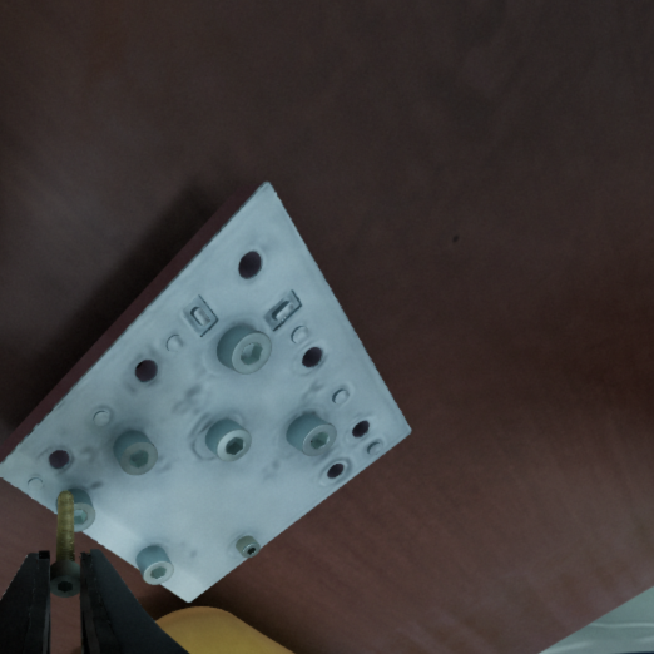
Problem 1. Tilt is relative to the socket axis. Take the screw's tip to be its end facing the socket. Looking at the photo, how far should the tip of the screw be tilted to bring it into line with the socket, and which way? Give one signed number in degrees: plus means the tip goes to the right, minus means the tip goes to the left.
-11°
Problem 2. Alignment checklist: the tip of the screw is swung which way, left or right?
right
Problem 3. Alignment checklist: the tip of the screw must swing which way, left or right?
left
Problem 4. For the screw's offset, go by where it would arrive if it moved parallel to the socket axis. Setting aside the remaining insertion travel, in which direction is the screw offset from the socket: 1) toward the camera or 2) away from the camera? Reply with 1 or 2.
2
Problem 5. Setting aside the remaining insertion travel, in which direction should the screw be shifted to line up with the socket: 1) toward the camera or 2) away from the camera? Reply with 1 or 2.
1
